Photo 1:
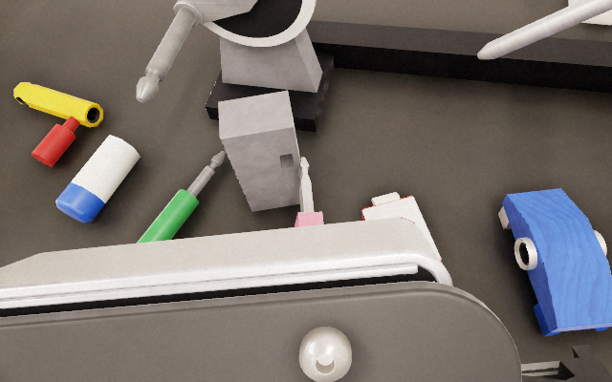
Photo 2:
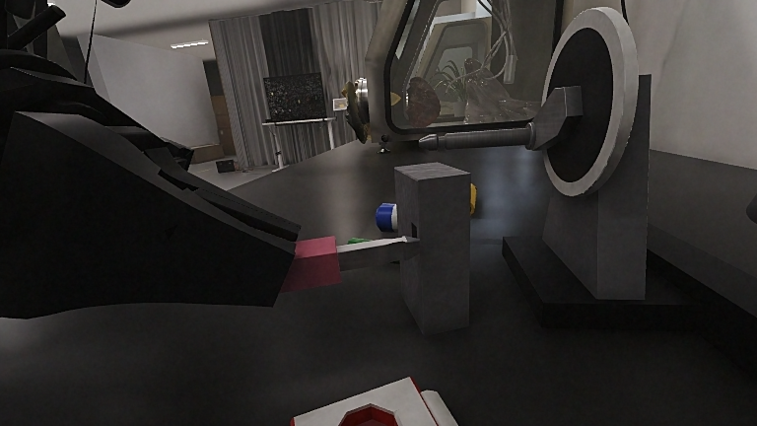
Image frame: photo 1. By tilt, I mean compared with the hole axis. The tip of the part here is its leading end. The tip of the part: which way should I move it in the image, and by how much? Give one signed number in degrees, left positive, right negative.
3°

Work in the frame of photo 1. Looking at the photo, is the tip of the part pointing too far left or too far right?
It's pointing too far right.

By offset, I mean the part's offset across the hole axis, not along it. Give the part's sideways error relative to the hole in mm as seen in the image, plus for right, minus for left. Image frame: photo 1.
+8.5 mm

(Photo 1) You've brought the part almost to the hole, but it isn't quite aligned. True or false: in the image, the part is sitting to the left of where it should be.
False

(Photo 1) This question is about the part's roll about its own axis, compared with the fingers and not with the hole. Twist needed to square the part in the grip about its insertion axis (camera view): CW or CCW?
CCW

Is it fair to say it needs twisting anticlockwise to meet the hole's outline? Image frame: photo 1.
Yes
